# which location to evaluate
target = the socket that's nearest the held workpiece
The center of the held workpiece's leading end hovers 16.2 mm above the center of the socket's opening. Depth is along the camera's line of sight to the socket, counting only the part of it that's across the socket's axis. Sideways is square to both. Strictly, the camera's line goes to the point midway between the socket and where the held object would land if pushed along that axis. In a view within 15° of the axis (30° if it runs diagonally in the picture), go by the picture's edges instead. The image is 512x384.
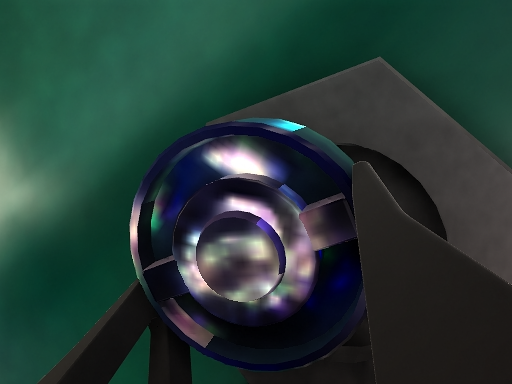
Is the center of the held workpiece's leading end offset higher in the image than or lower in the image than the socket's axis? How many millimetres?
higher, 13.5 mm
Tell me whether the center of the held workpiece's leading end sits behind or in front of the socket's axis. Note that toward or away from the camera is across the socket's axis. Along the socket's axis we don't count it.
behind
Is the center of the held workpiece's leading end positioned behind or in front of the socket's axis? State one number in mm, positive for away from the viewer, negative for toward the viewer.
9.8
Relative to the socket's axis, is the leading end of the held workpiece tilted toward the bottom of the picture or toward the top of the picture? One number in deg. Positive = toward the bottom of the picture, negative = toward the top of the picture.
-11
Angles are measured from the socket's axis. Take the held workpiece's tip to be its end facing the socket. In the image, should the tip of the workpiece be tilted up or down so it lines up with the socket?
down
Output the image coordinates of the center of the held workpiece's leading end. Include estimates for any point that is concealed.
(264, 232)
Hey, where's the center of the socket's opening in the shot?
(328, 252)
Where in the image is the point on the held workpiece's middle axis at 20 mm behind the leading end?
(240, 256)
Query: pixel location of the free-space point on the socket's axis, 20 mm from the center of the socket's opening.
(310, 265)
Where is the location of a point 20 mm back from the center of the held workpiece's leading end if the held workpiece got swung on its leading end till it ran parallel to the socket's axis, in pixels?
(233, 241)
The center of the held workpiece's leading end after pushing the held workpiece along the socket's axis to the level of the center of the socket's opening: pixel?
(283, 226)
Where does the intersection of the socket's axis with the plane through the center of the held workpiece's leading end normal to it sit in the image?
(314, 262)
